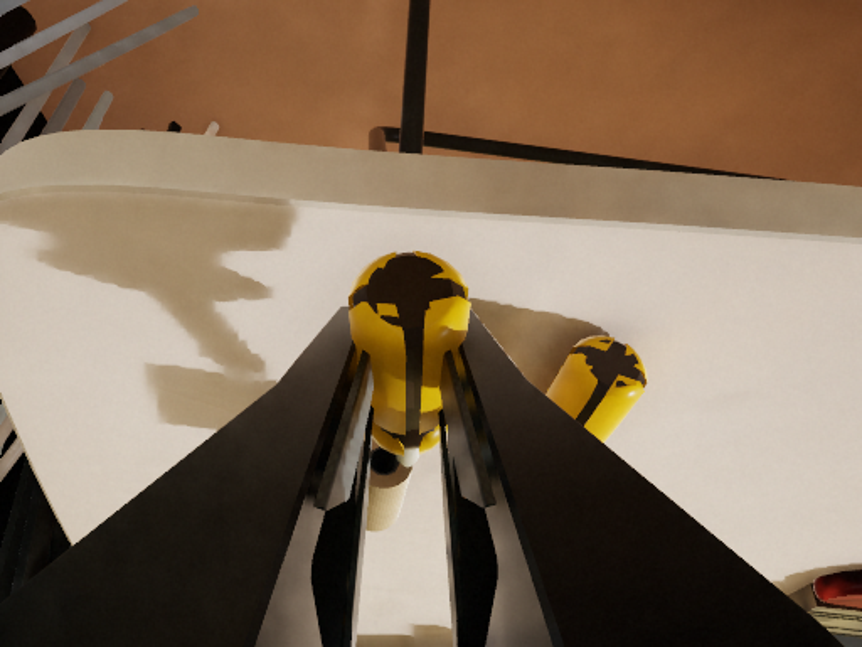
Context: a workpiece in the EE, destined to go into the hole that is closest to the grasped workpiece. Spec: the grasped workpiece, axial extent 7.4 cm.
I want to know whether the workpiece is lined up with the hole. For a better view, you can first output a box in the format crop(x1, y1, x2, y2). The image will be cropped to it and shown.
crop(300, 360, 470, 530)
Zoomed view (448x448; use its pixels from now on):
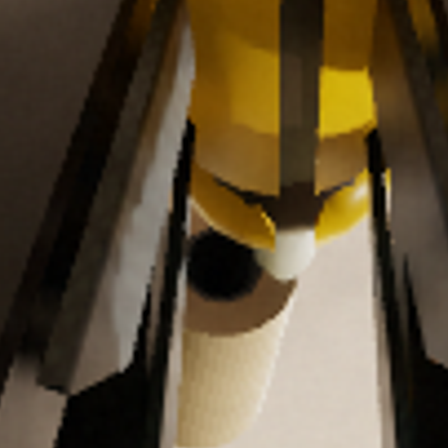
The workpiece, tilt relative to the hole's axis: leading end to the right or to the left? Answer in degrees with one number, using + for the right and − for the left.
5
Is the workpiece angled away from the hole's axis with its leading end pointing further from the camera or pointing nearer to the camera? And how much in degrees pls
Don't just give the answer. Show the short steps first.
If it were straight, the workpiece would be seen about 28° from end-on
It's seen about 18° from end-on
Its tail end leans 28 - 18 = 10° nearer to the camera, so its leading end points further from the camera
Answer: further, 10°
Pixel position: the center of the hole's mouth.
[221, 264]
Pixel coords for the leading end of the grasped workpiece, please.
[284, 263]
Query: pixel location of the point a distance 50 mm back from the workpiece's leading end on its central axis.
[285, 17]
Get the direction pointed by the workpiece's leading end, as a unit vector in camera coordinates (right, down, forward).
[-0.03, 0.50, 0.87]
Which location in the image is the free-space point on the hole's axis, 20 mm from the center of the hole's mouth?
[246, 148]
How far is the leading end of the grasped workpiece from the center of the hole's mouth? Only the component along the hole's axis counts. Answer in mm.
1.2 mm
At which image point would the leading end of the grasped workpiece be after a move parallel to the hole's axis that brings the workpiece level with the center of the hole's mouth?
[282, 270]
